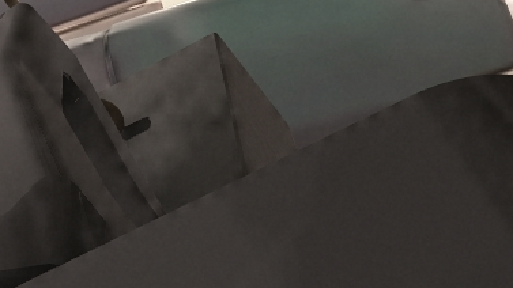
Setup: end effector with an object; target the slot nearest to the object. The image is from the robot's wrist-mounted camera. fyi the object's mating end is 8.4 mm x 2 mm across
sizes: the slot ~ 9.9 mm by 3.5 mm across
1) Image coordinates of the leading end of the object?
(114, 140)

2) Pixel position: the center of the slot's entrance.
(125, 133)

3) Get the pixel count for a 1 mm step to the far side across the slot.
3.5

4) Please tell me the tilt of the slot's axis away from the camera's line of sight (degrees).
57 degrees

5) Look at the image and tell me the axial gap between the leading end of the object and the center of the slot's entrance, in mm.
0.4 mm

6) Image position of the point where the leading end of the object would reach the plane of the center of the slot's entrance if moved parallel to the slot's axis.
(116, 142)

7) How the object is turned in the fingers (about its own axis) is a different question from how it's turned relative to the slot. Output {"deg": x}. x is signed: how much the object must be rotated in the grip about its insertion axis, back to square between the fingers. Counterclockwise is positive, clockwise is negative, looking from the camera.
{"deg": 11}

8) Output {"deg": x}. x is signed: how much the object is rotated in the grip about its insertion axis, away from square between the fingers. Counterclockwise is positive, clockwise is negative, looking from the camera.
{"deg": -11}

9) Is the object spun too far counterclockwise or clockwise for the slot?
Clockwise

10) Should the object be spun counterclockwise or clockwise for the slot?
Counterclockwise

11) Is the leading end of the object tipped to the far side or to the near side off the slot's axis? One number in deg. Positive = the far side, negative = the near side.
-11
